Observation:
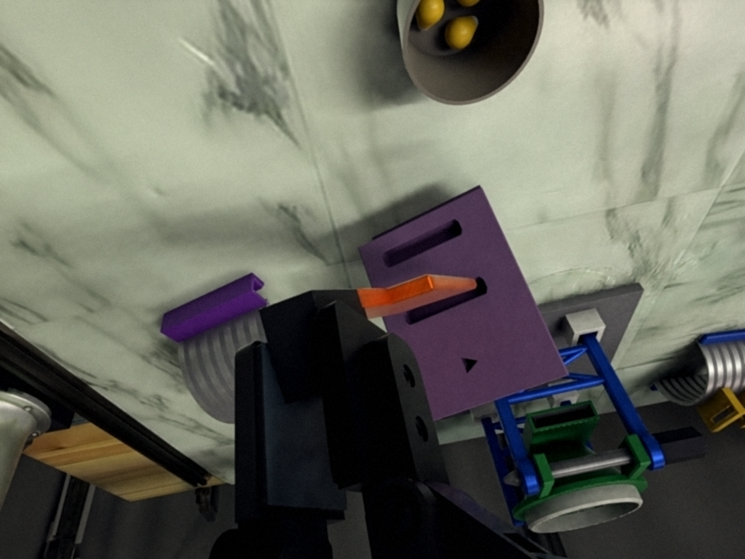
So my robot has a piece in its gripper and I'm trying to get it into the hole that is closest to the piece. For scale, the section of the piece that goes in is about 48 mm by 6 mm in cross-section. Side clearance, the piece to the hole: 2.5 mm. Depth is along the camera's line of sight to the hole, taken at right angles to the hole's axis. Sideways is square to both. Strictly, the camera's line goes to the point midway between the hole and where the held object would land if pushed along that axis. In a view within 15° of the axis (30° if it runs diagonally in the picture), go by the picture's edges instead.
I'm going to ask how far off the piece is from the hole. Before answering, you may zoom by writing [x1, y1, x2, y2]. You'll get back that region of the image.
[260, 70, 550, 360]
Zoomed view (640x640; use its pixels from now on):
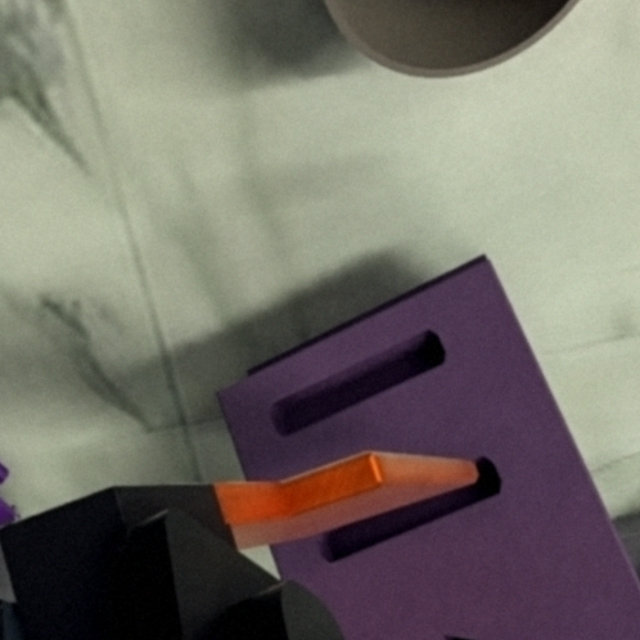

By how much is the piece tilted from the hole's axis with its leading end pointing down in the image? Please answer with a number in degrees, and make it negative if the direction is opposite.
-8

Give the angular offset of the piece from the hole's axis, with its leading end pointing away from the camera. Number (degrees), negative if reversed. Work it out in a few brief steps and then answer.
Leading end at (386, 499)
50 mm back along its center line: (329, 505)
If it were straight, that would be at (325, 465)
The difference has a component of 21.8 px closer to the camera
At about 4.59 px/mm, that's 21.8 / 4.59 = 4.7 mm
Its tail end leans asin(4.7 / 50) = 5° that way, so its leading end points farther from the camera
Final answer: 5

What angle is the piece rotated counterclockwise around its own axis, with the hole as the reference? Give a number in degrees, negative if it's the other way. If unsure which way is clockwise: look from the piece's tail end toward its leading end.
-5
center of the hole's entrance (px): (405, 510)
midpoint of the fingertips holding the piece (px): (135, 603)
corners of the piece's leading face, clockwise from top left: (297, 516), (473, 457), (481, 480), (303, 538)
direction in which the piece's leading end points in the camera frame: [0.36, 0.01, 0.93]
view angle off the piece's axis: 13°
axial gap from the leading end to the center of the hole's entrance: 20.0 mm
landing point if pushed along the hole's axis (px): (404, 509)
